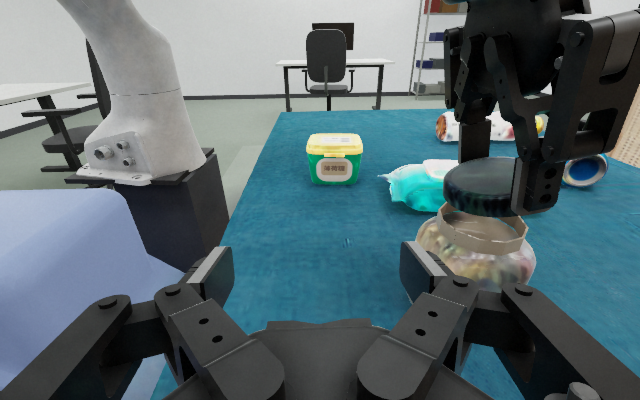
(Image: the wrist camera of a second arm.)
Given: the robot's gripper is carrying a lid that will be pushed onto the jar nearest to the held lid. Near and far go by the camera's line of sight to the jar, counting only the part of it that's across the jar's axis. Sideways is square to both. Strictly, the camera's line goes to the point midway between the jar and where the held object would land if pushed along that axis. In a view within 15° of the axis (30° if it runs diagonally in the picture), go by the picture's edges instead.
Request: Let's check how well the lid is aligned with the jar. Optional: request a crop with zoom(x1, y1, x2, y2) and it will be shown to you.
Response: zoom(390, 120, 570, 300)
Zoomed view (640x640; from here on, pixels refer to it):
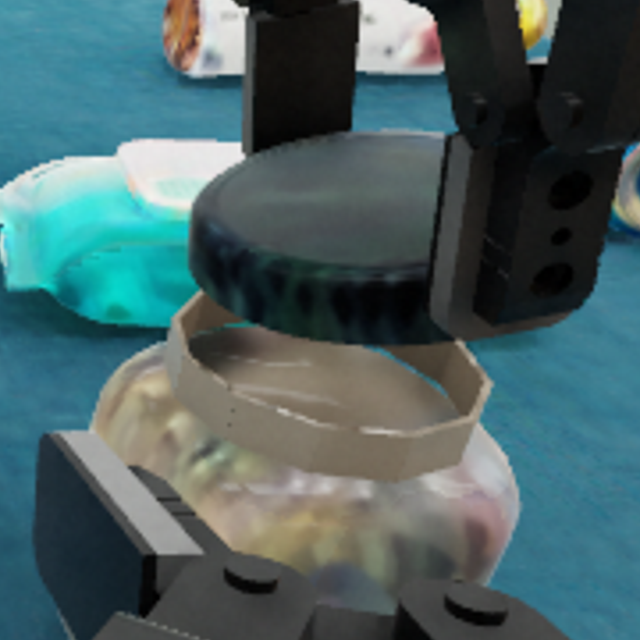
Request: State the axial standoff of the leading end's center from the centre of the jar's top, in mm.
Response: 19.6 mm
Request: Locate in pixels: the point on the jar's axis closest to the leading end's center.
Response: (349, 268)
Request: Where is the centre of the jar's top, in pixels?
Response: (324, 348)
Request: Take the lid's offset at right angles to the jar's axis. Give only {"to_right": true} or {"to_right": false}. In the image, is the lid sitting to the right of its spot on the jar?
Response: {"to_right": true}
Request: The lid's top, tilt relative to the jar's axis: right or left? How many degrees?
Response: left, 9°
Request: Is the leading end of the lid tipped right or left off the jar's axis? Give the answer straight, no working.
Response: right
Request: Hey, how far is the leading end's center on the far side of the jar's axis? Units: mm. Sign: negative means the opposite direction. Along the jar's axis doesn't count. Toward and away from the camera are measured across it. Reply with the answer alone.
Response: 7.1
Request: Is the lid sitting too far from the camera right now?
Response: Yes
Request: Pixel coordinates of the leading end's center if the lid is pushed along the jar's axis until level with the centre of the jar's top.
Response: (336, 335)
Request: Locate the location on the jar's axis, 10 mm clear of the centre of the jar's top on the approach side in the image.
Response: (336, 308)
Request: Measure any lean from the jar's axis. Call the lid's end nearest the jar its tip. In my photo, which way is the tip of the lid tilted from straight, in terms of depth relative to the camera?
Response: Away from the camera
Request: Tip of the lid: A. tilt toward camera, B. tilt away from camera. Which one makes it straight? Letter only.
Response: A
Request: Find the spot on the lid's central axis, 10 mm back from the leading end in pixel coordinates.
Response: (365, 214)
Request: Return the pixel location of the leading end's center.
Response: (361, 256)
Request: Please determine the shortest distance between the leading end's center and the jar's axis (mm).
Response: 7.3 mm
